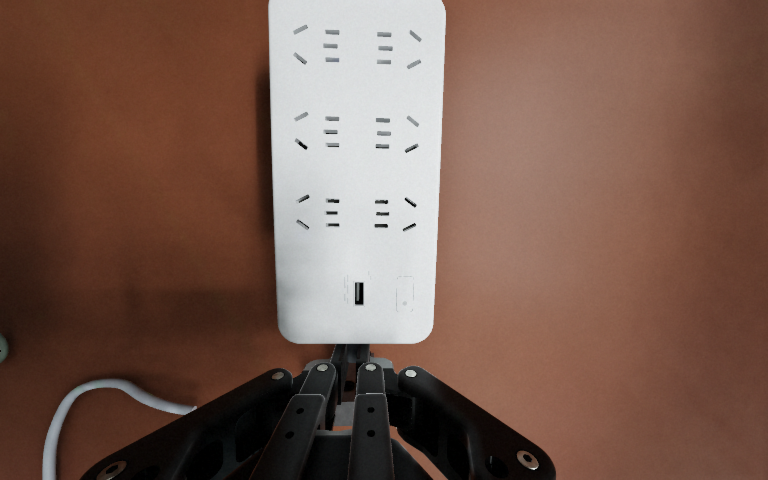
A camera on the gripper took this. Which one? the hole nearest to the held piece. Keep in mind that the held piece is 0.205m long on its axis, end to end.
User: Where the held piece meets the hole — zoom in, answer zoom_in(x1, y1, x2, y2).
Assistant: zoom_in(300, 300, 420, 420)
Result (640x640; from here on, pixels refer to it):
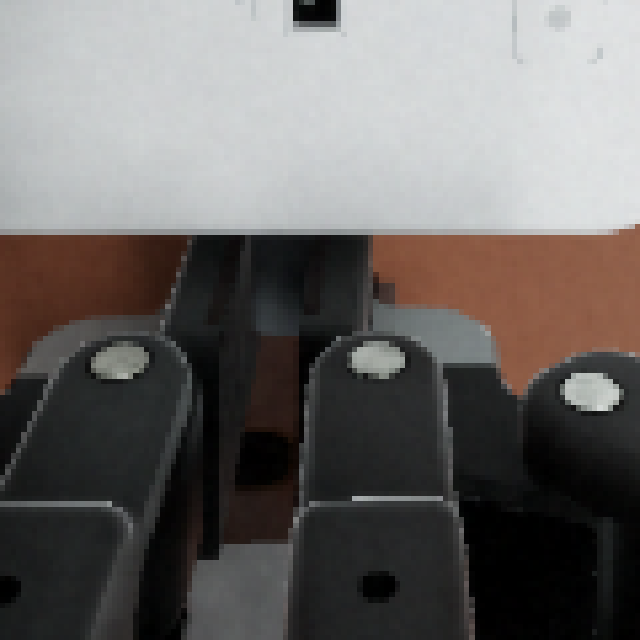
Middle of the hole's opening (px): (247, 458)
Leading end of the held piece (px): (287, 316)
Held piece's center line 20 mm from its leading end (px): (288, 156)
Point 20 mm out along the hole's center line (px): (250, 305)
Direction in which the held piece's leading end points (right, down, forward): [-0.02, 0.99, 0.11]
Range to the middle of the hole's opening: 18.2 cm
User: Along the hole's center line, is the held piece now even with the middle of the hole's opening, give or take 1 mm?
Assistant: No
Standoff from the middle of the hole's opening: 21 mm
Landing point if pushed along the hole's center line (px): (283, 484)
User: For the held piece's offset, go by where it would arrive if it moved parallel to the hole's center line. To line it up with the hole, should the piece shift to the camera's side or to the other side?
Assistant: the other side
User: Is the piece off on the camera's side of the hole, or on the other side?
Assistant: the camera's side
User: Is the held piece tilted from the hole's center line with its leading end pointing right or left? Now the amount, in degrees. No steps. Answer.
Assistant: 1° right
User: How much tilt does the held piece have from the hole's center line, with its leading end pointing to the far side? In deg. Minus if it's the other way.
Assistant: +1
